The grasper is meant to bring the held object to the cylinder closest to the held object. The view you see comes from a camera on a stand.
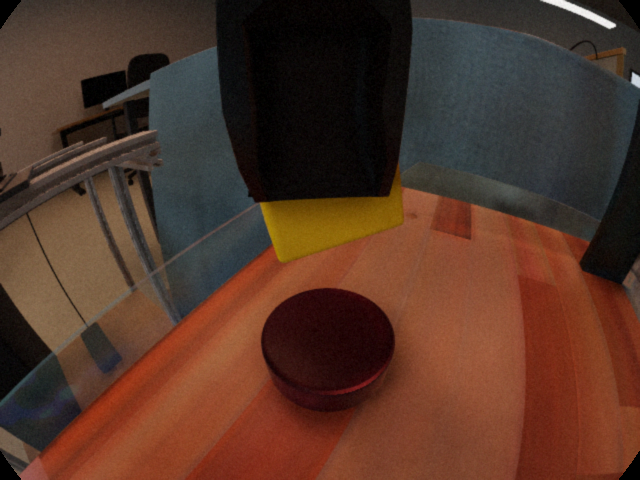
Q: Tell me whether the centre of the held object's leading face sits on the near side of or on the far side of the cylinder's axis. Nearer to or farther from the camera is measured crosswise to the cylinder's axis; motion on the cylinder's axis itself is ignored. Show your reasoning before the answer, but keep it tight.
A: Bottom at (325, 223), cylinder at (328, 331)
Gap along the axis ≈ 33.0 mm
Pushed straight on, it lands at (325, 310)
Its miss has a component of 21.1 px to the far side
Scale that way ≈ 2.39 px/mm
Offset = 21.1 / 2.39 = 8.8 mm
Final answer: Far side

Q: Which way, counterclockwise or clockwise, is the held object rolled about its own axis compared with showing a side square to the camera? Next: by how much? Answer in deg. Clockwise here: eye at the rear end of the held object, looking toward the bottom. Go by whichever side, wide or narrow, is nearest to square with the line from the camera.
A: Counterclockwise, 14°

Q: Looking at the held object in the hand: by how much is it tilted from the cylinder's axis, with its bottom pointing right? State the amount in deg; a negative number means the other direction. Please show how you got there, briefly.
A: Bottom at (325, 223)
10 mm back along its center line: (318, 185)
If it were straight, that would be at (326, 186)
The difference has a component of 7.9 px left
At about 4.18 px/mm, that's 7.9 / 4.18 = 1.9 mm
Its rear end leans asin(1.9 / 10) = 11° that way, so its bottom points right
Final answer: 11

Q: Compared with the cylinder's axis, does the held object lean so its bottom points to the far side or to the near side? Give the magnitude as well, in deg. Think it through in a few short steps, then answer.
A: Bottom at (325, 223)
10 mm back along its center line: (318, 185)
If it were straight, that would be at (326, 186)
The difference has a component of 2.0 px to the far side
At about 1.53 px/mm, that's 2.0 / 1.53 = 1.3 mm
Its rear end leans asin(1.3 / 10) = 7° that way, so its bottom points to the near side
Final answer: Near side, 7°
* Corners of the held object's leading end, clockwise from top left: (265, 222), (353, 196), (407, 225), (280, 267)
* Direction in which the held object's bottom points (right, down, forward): [0.19, 0.89, 0.42]
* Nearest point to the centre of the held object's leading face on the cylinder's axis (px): (329, 242)
